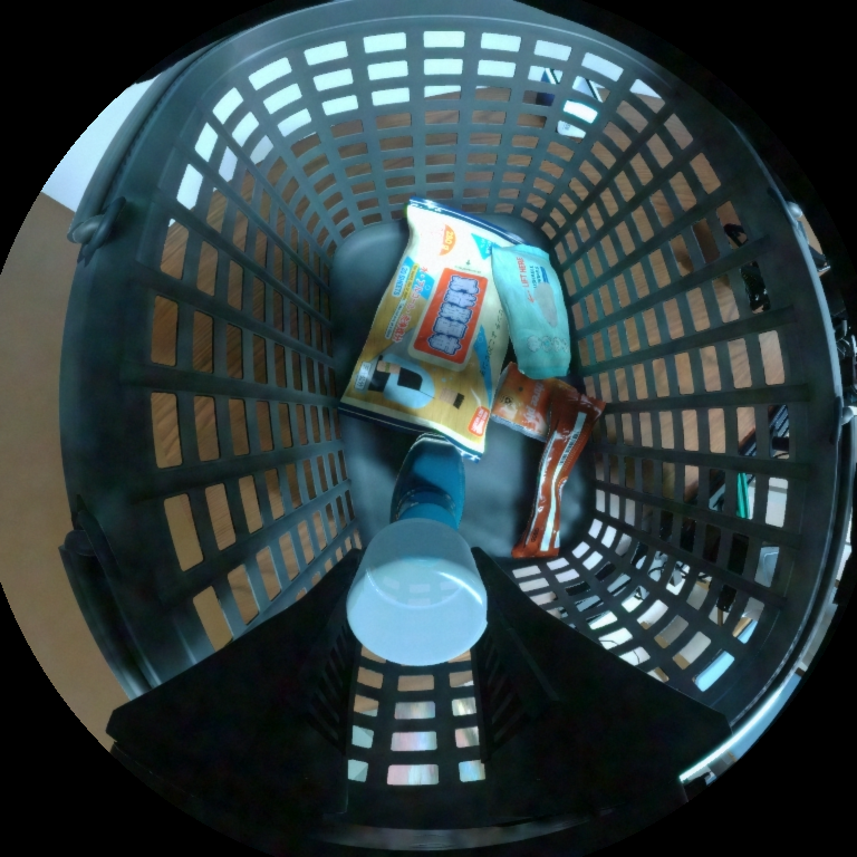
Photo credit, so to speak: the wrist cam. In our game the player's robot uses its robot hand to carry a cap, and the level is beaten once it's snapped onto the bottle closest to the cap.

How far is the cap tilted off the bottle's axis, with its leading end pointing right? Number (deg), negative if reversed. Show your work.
Leading end at (418, 567)
20 mm back along its center line: (417, 604)
If it were straight, that would be at (416, 601)
The difference has a component of 1.5 px right
At about 4.11 px/mm, that's 1.5 / 4.11 = 0.4 mm
Its tail end leans asin(0.4 / 20) = 1° that way, so its leading end points left
Answer: -1
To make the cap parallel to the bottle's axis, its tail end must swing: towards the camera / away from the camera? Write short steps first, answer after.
If it were straight, the cap would be seen about 26° from end-on
It's seen about 28° from end-on
Its tail end leans 28 - 26 = 2° away from the camera, so its leading end points towards the camera
Answer: towards
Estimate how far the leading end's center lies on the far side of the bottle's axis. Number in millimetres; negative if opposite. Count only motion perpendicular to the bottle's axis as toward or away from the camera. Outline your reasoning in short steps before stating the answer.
Leading end at (418, 567), bottle at (426, 533)
Gap along the axis ≈ 35.4 mm
Pushed straight on, it lands at (420, 529)
Its miss has a component of 4.1 px towards the camera
Scale that way ≈ 2.26 px/mm
Offset = 4.1 / 2.26 = 1.8 mm
Answer: -1.8
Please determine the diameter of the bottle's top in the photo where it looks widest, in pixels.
62 px
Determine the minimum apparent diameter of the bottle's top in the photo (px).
57 px
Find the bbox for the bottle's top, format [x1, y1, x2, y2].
[395, 503, 457, 561]
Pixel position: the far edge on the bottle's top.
(425, 561)
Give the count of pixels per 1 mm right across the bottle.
2.4
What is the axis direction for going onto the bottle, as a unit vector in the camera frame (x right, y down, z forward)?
[0.00, -0.02, 1.00]
